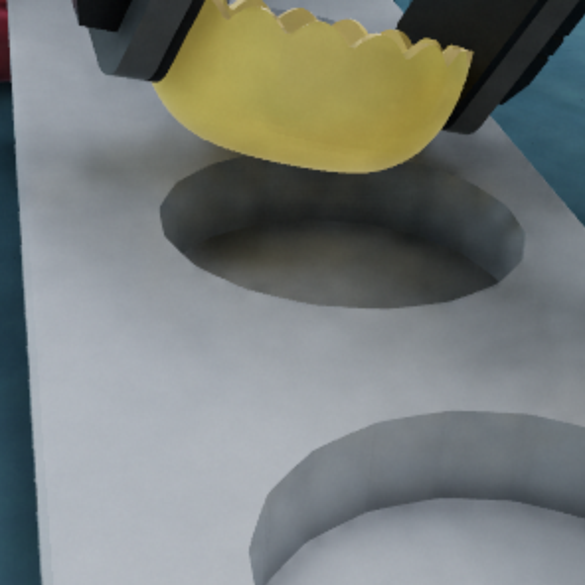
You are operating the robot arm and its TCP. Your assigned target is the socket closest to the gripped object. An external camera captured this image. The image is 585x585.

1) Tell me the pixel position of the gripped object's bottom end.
(285, 152)
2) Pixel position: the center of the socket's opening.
(345, 220)
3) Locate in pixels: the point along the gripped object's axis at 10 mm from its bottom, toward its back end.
(298, 84)
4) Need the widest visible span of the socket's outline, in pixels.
365 px
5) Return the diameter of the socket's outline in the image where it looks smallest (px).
156 px
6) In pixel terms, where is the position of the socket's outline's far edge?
(347, 151)
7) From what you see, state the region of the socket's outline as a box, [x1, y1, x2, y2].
[161, 149, 525, 309]
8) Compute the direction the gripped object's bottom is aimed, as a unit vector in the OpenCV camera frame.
[-0.22, 0.94, 0.25]
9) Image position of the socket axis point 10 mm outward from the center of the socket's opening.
(351, 152)
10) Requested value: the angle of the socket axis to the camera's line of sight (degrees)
65°
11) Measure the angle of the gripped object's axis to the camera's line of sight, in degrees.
83°
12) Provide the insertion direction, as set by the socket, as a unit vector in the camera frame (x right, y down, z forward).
[-0.12, 0.86, 0.50]
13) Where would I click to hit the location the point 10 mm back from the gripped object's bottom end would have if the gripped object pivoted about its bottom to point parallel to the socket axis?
(289, 86)
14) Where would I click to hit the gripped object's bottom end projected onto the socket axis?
(347, 197)
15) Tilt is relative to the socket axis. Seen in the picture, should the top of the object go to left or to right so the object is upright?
left
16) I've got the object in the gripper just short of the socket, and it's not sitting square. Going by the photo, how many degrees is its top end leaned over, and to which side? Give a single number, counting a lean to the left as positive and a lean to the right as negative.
-7°
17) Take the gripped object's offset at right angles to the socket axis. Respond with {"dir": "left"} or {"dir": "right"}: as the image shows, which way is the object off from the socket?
{"dir": "left"}
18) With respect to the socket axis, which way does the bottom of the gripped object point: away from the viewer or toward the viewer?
toward
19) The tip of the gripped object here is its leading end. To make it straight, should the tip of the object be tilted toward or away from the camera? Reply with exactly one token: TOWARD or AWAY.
AWAY
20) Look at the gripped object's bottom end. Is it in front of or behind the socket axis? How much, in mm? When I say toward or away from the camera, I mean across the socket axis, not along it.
behind, 13.8 mm
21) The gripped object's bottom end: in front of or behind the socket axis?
behind
